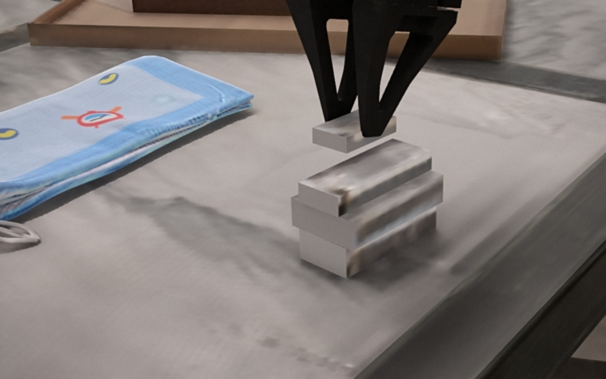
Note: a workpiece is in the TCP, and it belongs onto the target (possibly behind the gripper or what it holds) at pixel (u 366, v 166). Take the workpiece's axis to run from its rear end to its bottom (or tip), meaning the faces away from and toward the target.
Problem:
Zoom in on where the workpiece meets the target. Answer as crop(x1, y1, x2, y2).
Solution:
crop(220, 50, 500, 330)
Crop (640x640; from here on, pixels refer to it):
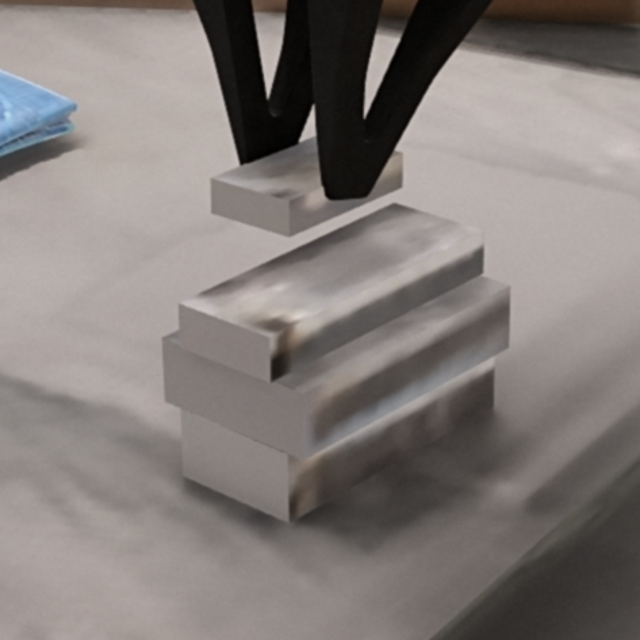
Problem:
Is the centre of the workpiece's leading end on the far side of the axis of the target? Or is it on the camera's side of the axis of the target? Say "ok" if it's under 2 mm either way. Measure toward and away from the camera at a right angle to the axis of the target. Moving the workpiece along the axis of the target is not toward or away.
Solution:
Far side
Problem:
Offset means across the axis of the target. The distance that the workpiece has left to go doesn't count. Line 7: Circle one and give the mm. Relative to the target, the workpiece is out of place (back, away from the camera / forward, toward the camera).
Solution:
Back, away from the camera, 11.4 mm
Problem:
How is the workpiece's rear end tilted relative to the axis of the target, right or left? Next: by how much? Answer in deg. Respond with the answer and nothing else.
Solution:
Right, 1°
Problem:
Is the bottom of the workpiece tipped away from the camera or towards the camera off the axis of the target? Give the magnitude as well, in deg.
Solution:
Towards, 2°
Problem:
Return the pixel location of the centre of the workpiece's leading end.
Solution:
(307, 200)
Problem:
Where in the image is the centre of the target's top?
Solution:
(335, 265)
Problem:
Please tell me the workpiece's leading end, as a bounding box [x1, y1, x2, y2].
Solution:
[211, 166, 402, 237]
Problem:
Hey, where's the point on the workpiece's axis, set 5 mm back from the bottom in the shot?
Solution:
(307, 181)
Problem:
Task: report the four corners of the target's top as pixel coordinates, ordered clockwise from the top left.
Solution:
(176, 303), (394, 201), (485, 230), (269, 338)
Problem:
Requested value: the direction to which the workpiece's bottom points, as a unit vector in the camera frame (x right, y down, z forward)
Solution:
[0.03, 0.92, 0.40]
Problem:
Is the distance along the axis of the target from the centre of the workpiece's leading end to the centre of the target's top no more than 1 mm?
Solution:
No
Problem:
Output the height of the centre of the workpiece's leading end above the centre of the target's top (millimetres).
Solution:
12.5 mm
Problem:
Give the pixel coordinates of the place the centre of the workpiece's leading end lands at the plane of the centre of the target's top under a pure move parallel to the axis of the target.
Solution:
(308, 247)
